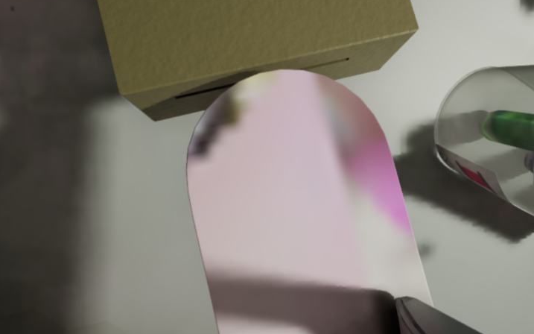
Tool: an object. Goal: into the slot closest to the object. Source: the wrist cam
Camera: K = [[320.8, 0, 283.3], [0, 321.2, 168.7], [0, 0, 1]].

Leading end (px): (264, 72)
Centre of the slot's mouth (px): (265, 77)
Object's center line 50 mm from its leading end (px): (317, 281)
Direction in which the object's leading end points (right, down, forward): [-0.25, -0.97, 0.07]
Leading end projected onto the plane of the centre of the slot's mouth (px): (261, 61)
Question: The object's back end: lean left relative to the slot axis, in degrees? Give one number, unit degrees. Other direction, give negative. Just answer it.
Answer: 1
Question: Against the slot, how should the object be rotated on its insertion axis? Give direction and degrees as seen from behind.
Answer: Clockwise 5°
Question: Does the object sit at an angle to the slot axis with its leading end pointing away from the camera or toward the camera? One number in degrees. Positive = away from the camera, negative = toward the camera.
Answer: 0
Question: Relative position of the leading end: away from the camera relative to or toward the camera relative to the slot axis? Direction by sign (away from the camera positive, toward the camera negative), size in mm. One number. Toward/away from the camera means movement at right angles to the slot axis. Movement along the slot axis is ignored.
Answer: -11.1
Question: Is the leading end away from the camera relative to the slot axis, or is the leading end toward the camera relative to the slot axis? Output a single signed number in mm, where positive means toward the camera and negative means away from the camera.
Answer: 11.1
